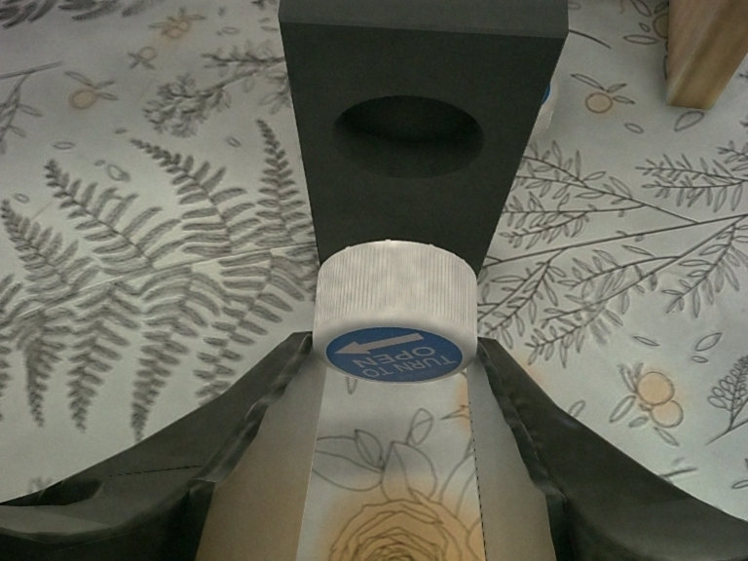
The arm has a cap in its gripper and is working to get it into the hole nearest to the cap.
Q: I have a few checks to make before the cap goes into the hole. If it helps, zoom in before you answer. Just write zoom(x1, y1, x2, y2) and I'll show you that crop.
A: zoom(220, 90, 610, 480)
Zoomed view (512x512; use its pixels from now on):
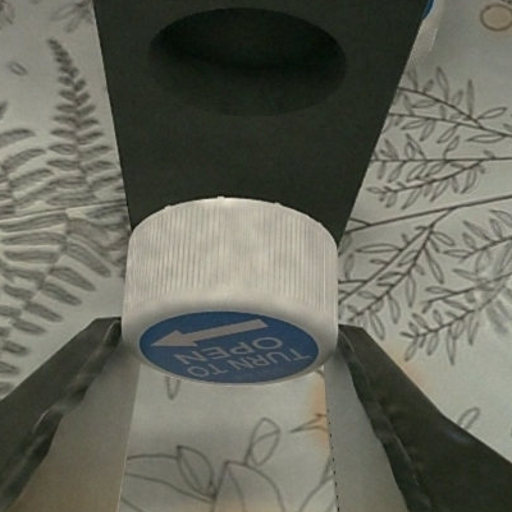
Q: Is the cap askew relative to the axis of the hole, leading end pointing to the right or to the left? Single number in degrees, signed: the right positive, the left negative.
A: -1
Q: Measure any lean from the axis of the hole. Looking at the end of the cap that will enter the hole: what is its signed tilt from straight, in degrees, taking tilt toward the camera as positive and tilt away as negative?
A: -8°
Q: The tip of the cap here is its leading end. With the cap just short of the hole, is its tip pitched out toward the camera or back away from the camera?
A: Back away from the camera
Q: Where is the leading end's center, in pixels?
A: [232, 251]
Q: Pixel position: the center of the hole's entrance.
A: [246, 67]
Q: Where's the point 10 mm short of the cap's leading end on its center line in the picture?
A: [230, 313]
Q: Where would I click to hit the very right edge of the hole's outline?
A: [346, 73]
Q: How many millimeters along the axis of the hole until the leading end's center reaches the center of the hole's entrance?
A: 31.3 mm
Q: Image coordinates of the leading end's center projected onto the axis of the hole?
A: [234, 252]
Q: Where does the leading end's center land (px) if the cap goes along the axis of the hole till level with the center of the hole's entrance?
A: [244, 66]
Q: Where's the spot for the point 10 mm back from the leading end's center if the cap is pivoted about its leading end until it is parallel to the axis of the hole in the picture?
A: [228, 317]
